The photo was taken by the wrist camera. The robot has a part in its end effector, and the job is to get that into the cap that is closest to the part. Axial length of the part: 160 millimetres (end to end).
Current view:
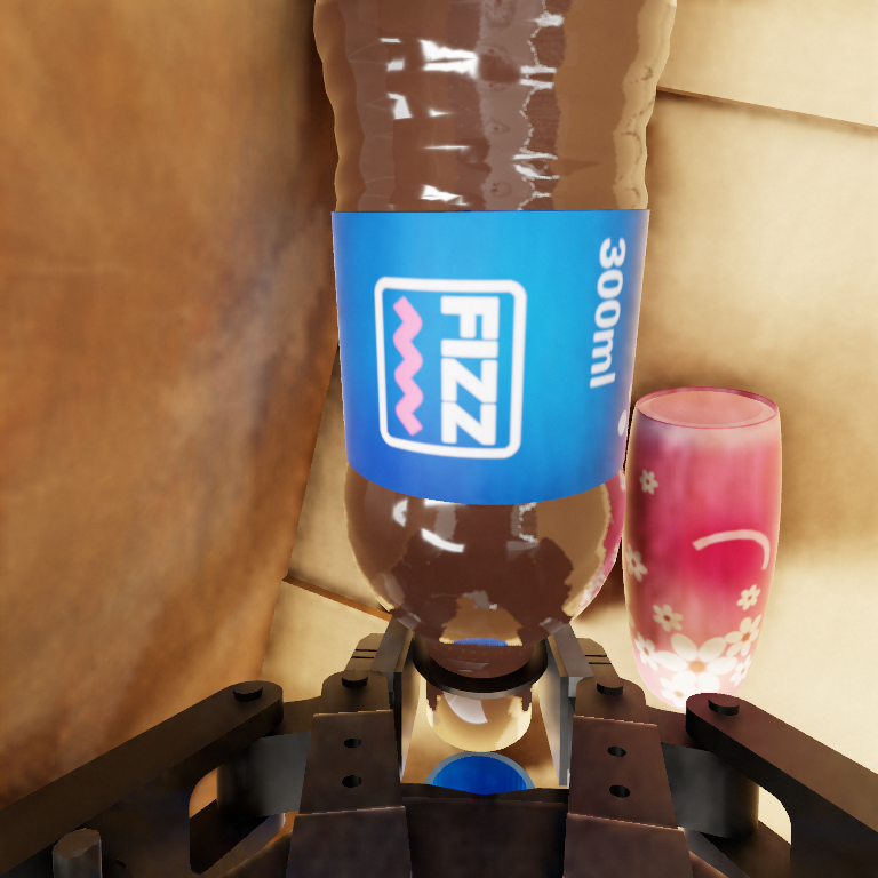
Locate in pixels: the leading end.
(478, 710)
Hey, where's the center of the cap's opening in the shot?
(479, 794)
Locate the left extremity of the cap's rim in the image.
(429, 792)
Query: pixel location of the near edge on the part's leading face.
(478, 751)
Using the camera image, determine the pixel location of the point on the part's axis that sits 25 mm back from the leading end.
(480, 623)
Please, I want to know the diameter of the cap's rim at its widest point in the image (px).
100
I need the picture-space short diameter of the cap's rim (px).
81
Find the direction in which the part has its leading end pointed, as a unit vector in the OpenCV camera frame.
[0.01, 0.94, 0.35]
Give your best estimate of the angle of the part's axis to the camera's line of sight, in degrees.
47
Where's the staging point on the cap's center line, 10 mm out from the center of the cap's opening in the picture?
(479, 763)
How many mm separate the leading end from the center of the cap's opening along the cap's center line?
28.7 mm
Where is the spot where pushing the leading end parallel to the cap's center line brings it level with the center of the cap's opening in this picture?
(478, 802)
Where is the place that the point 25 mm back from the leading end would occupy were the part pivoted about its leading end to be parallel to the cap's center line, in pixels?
(478, 620)
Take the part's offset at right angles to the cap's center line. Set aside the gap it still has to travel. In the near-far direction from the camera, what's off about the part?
It's too near the camera.
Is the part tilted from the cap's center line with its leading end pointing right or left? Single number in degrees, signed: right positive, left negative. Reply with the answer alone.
-1
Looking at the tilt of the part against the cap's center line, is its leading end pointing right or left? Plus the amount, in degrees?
1 deg left
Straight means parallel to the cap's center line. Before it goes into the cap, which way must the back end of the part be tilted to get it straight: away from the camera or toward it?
The back end must be tilted 3° away from the camera.
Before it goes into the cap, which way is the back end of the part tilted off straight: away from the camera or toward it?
The back end is tilted 3° toward the camera.
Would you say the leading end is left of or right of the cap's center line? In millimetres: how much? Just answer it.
0.2 mm left
